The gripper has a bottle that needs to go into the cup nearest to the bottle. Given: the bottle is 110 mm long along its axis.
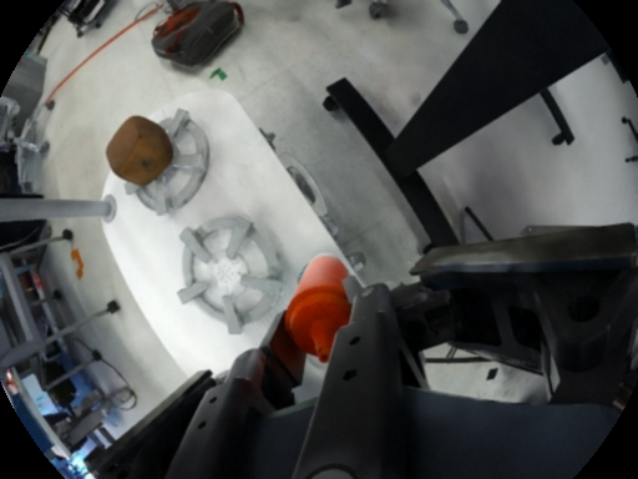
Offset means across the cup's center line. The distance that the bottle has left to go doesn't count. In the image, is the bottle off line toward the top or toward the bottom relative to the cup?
Toward the top
